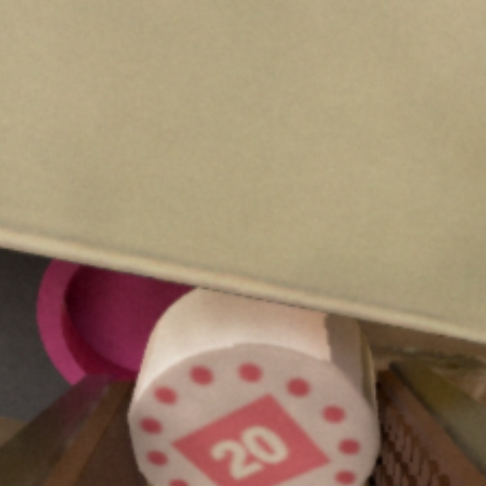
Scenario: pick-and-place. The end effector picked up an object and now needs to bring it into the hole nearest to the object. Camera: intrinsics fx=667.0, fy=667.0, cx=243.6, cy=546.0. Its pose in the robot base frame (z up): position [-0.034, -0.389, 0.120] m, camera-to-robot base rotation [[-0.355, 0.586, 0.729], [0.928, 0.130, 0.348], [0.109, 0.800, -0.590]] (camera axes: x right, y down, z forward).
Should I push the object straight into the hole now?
Not yet. Swing the object's back end 10.1° right, pivoting on its leading end. Move the object 14.8 mm left and 7.1 mm farther from the camera. Then push it straight in.
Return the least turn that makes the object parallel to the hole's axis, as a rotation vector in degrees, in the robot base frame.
[-10, -2, 0]
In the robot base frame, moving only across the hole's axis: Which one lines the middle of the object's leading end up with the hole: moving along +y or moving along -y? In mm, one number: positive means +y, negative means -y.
-10.6
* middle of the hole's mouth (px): (162, 328)
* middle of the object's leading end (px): (257, 380)
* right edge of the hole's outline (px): (260, 317)
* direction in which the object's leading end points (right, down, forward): [0.07, -0.79, 0.61]
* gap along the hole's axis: 25.8 mm
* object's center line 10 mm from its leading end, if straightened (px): (266, 425)
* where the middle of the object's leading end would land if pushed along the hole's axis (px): (240, 284)
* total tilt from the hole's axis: 10.2°
